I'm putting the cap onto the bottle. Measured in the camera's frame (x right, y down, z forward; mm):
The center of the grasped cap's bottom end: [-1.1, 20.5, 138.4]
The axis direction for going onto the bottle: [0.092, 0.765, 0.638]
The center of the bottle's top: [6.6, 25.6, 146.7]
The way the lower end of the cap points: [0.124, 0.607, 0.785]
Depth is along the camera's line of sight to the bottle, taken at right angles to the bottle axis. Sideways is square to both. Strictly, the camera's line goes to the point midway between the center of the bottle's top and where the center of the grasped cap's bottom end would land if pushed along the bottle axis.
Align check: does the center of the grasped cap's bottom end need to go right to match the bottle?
yes
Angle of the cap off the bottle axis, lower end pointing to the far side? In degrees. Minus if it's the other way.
12
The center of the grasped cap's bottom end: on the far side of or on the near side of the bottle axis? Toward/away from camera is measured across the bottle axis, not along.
near side
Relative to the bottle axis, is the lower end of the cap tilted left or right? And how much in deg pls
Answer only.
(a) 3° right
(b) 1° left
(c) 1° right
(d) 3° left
a
